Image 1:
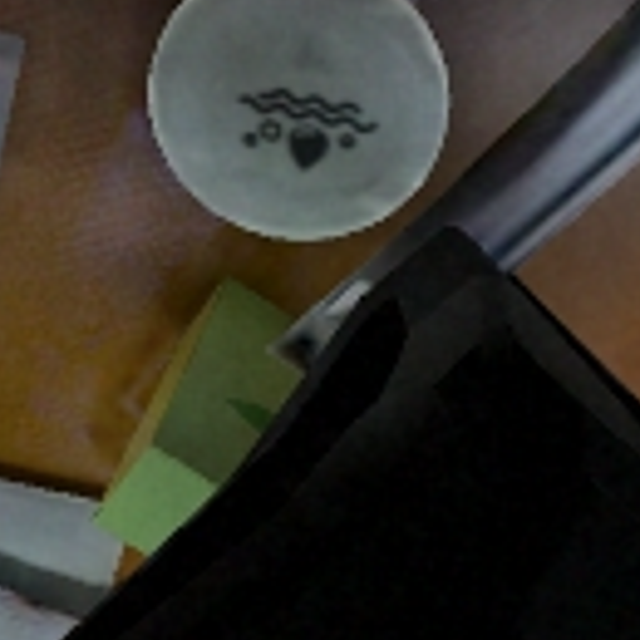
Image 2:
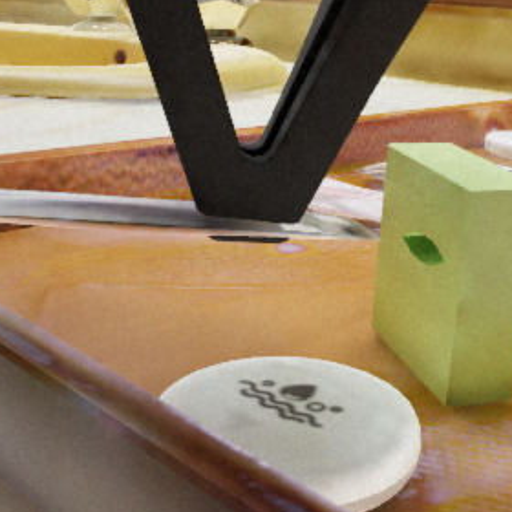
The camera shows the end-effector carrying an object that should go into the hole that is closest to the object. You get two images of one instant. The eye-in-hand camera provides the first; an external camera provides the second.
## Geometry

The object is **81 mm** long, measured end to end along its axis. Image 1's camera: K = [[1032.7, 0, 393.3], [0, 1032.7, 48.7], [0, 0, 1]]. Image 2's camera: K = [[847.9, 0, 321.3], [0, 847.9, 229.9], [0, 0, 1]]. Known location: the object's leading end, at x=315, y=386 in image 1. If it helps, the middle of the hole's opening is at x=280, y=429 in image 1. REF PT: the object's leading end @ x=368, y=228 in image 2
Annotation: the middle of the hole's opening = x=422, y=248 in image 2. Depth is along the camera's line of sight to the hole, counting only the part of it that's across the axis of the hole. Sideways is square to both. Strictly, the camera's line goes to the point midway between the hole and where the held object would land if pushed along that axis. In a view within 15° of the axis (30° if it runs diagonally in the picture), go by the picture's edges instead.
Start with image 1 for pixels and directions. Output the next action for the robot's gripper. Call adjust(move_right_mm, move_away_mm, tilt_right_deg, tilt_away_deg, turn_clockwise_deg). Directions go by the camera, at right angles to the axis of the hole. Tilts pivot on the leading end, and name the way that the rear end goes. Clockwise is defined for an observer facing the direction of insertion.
adjust(0.0, 5.2, -7, 3, 0)
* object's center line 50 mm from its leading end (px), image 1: x=589, y=133
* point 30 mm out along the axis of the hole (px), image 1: x=404, y=274
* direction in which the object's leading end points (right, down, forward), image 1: [-0.65, 0.68, 0.34]
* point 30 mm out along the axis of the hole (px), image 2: x=271, y=257
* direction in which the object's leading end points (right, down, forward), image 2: [0.96, 0.06, 0.26]
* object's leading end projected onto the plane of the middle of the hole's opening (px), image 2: x=428, y=225
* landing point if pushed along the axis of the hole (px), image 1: x=264, y=448
